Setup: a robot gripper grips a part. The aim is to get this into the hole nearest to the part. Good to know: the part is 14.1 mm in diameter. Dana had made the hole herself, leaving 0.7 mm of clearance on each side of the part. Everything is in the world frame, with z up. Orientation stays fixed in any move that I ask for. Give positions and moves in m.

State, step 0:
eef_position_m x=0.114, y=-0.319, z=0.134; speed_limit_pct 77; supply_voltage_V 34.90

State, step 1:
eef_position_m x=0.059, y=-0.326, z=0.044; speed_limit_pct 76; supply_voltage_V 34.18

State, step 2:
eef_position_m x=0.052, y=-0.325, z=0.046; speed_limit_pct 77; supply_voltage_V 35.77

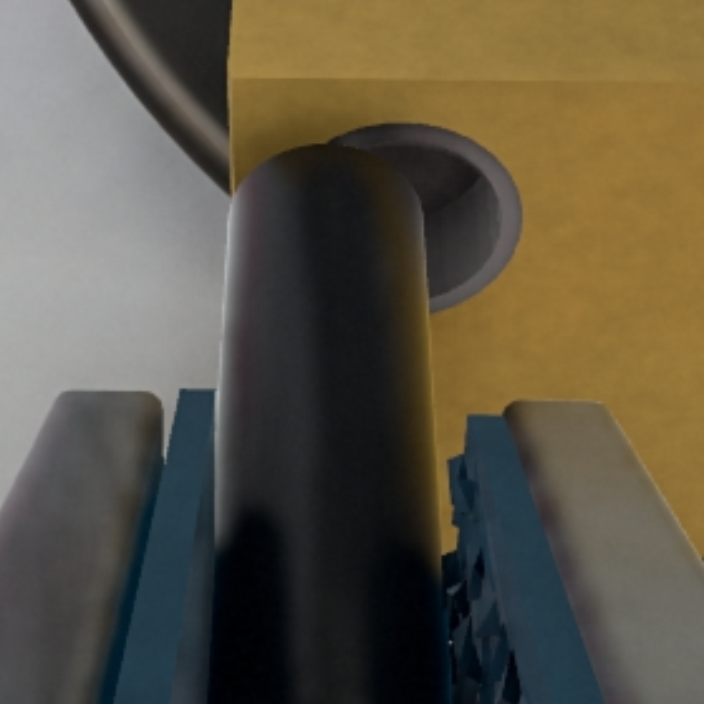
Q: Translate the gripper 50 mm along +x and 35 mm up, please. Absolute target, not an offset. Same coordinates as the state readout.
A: x=0.102, y=-0.325, z=0.081
